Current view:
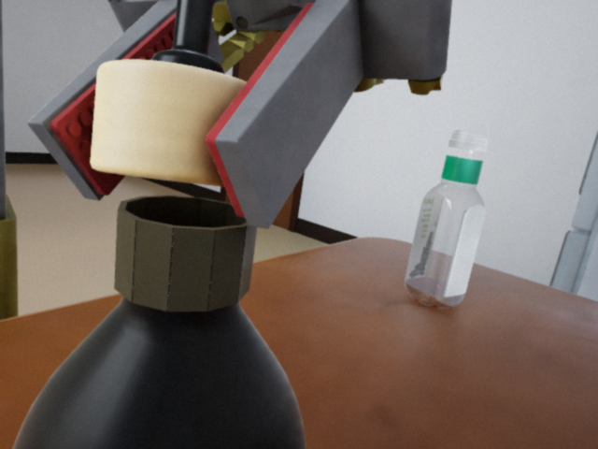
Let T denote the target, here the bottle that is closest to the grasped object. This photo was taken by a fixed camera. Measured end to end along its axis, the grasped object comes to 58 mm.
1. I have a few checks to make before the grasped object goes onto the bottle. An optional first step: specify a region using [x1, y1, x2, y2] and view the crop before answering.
[0, 0, 360, 360]
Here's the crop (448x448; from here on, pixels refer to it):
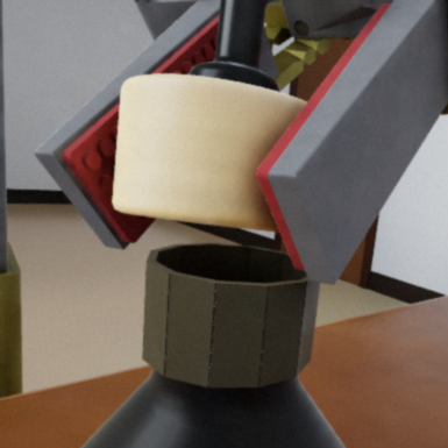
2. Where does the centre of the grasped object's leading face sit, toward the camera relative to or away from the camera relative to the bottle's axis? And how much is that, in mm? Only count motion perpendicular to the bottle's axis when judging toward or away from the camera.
2.0 mm away
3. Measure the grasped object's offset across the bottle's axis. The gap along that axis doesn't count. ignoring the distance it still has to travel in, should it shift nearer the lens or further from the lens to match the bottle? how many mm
nearer the lens, 2.0 mm
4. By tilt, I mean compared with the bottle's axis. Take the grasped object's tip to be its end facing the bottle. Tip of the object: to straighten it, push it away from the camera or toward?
Away
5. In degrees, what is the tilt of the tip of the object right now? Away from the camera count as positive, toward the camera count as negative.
-9°
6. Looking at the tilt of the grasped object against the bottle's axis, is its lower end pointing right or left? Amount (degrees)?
1° left
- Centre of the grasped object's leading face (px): x=222, y=224
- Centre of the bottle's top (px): x=237, y=261
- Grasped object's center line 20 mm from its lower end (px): x=232, y=115
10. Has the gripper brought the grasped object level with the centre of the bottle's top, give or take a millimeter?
No
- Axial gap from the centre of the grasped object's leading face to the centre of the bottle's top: 6.5 mm
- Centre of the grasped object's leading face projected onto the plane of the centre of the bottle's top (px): x=219, y=257
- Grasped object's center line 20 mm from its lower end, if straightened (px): x=230, y=113
